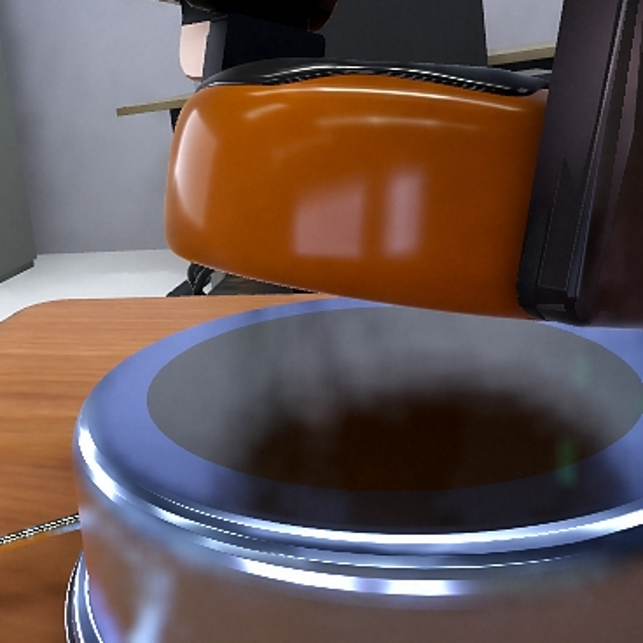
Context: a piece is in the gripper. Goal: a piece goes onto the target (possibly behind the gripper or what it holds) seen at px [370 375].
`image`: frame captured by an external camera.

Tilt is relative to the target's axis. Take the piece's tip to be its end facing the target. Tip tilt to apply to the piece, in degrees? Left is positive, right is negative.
-13°
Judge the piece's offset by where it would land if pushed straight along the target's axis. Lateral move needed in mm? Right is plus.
-1.1 mm
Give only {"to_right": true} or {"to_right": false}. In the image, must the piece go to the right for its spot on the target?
{"to_right": false}
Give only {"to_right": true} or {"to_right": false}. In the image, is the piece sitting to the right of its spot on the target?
{"to_right": true}
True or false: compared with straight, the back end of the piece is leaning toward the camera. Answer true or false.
false
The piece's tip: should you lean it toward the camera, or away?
away
